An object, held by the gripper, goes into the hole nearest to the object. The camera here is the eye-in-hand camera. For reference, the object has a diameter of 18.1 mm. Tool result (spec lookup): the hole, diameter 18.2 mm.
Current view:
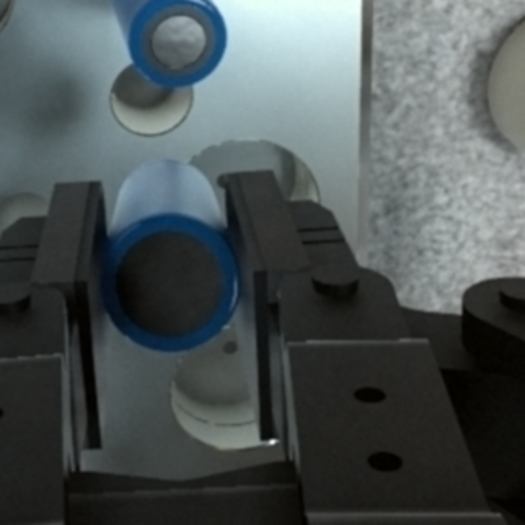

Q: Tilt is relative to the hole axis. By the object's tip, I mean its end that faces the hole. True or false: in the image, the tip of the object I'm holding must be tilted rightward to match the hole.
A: False
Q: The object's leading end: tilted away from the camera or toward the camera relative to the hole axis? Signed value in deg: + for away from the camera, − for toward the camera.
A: 20
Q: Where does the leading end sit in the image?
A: (166, 207)
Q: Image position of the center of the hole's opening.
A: (151, 97)
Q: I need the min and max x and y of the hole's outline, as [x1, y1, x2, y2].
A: [112, 59, 191, 134]
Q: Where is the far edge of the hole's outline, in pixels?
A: (164, 132)
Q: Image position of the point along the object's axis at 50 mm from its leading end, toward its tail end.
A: (168, 262)
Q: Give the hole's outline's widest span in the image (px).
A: 81 px
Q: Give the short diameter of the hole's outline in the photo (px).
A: 74 px
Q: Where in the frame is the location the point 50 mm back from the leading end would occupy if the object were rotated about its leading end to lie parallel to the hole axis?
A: (220, 366)
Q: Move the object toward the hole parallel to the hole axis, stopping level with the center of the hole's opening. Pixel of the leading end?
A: (129, 99)
